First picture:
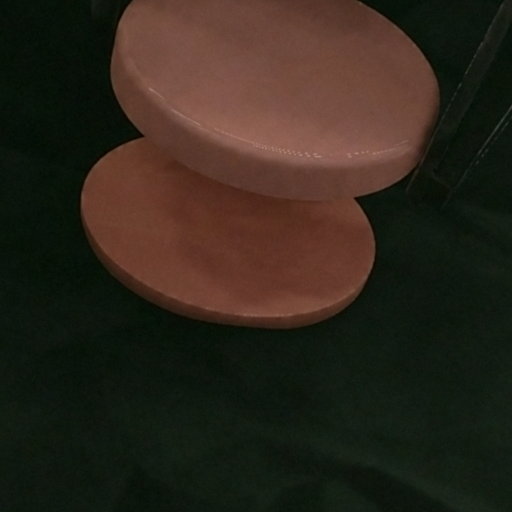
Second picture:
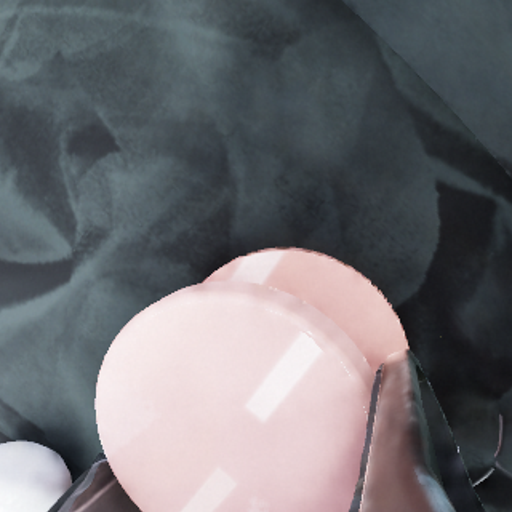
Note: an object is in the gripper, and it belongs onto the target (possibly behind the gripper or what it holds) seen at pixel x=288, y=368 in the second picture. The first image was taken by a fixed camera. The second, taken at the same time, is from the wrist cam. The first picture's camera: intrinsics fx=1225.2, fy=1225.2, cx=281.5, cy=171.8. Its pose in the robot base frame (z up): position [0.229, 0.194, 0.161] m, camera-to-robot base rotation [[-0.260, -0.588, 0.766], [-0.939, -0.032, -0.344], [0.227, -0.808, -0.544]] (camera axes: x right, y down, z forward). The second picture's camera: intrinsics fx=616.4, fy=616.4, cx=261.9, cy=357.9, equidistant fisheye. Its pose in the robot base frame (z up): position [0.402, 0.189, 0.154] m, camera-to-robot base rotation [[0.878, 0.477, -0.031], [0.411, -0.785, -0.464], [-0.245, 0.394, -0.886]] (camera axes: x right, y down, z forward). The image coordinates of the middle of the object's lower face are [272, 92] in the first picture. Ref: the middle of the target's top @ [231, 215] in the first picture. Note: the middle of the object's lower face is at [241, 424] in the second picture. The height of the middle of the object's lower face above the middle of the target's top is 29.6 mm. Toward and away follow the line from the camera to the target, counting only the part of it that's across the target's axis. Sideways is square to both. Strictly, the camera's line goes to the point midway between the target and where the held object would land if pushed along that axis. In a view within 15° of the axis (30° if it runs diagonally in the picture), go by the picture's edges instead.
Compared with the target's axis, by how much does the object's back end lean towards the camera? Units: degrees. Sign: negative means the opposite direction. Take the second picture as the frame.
1
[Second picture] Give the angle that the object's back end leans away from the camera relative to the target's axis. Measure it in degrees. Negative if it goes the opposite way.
-1
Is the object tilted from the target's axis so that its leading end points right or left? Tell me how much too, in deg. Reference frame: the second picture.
Right, 5°
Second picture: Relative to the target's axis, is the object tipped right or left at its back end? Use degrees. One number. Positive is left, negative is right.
5
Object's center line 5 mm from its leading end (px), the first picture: [279, 69]
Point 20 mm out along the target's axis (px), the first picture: [253, 127]
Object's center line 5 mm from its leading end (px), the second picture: [231, 436]
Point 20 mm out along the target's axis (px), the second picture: [268, 408]
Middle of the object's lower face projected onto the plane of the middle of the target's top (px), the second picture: [275, 363]
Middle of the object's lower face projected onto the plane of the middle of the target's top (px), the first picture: [237, 225]
